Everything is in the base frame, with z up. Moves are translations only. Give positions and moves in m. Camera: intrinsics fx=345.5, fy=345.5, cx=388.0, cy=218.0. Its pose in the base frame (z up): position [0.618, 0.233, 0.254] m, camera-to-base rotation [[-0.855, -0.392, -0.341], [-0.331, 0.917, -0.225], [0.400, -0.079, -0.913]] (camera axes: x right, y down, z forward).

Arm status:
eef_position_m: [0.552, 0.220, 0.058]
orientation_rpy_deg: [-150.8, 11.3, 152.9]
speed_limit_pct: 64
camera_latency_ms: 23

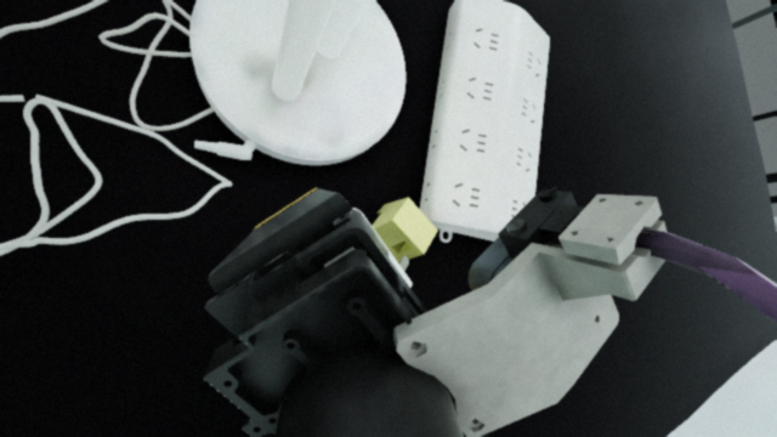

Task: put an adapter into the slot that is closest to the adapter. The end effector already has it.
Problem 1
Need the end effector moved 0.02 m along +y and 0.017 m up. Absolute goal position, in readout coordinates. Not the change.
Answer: [0.552, 0.240, 0.075]
